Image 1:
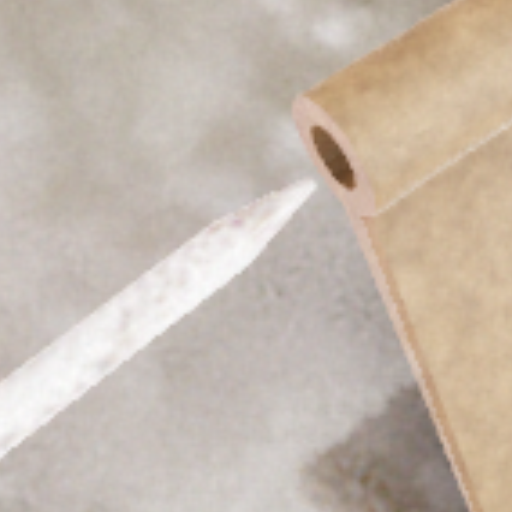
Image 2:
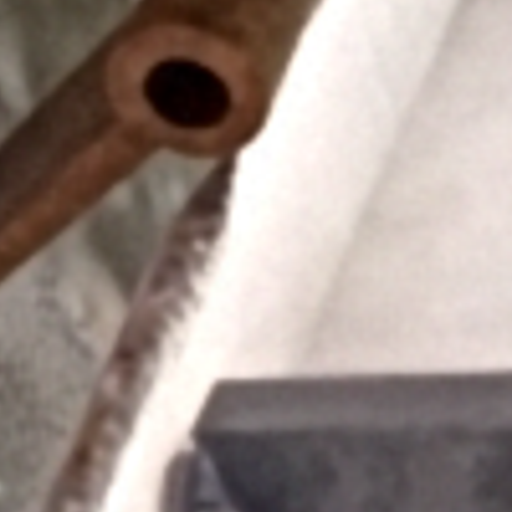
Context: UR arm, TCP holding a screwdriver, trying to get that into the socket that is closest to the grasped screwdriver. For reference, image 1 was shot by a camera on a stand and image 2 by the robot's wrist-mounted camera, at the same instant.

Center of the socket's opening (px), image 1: (333, 157)
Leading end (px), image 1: (312, 181)
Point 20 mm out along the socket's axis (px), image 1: (149, 275)
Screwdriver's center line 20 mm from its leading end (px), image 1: (125, 322)
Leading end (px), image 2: (233, 155)
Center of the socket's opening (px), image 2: (186, 94)
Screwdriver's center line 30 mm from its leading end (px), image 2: (98, 459)
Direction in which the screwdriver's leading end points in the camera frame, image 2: [0.36, -0.68, 0.64]
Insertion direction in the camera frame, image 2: [0.33, -0.64, 0.69]
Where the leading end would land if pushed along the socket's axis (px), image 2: (249, 117)
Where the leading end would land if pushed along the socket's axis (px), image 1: (352, 156)
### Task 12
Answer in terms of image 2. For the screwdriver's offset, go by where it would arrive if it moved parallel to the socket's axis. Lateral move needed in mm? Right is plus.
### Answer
-5 mm
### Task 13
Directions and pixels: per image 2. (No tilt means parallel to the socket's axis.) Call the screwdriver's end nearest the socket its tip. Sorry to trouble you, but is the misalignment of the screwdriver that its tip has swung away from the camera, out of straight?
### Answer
No
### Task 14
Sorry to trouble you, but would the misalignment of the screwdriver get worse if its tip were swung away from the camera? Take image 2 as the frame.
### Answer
No
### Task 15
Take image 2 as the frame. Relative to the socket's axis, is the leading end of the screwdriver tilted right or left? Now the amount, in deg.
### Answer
0°
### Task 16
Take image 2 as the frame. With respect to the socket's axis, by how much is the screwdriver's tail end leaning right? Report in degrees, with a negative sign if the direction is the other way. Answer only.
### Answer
0
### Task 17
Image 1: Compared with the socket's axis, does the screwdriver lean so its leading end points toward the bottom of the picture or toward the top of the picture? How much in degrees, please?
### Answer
Up, 4°
